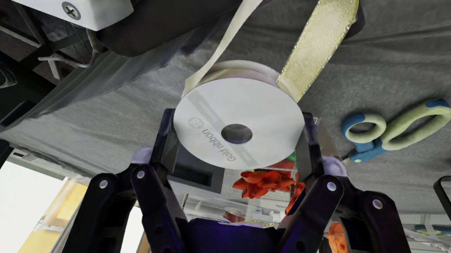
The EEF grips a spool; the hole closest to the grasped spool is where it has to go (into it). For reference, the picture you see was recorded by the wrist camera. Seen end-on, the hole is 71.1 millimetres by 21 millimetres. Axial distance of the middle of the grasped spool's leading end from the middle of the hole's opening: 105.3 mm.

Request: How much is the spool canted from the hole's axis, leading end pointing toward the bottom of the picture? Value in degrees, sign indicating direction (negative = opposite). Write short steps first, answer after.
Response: Leading end at (220, 157)
50 mm back along its center line: (241, 115)
If it were straight, that would be at (248, 127)
The difference has a component of 12.2 px toward the top of the picture
At about 1.28 px/mm, that's 12.2 / 1.28 = 9.5 mm
Its tail end leans asin(9.5 / 50) = 11° that way, so its leading end points toward the bottom of the picture
Final answer: 11

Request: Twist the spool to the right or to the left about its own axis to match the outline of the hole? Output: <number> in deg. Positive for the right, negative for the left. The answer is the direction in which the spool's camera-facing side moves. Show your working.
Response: Across its leading end, its midline runs from (207, 153) to (232, 160)
Matched to the hole, that would run from (207, 153) to (232, 160)
So it's rolled about 0°
Final answer: 0

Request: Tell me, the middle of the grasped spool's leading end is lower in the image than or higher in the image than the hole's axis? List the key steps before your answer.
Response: Leading end at (220, 157), hole at (187, 172)
Gap along the axis ≈ 105.3 mm
Pushed straight in, it lands at (191, 186)
Its miss has a component of 13.8 px toward the bottom of the picture
Scale that way ≈ 0.76 px/mm
Offset = 13.8 / 0.76 = 18.2 mm
Final answer: lower

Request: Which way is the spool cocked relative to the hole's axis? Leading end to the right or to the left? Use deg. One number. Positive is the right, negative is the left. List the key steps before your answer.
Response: Leading end at (220, 157)
50 mm back along its center line: (241, 115)
If it were straight, that would be at (248, 127)
The difference has a component of 6.0 px to the left
At about 1.43 px/mm, that's 6.0 / 1.43 = 4.2 mm
Its tail end leans asin(4.2 / 50) = 5° that way, so its leading end points to the right
Final answer: 5

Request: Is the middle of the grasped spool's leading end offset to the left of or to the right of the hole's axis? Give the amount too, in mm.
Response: 7.9 mm right

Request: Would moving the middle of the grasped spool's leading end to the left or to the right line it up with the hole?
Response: left

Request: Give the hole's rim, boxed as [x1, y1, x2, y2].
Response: [158, 157, 213, 186]

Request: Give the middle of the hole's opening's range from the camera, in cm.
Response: 25.3 cm

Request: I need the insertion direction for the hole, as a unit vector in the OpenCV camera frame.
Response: [-0.38, 0.50, 0.78]

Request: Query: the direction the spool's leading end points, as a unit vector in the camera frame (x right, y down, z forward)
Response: [-0.29, 0.67, 0.69]
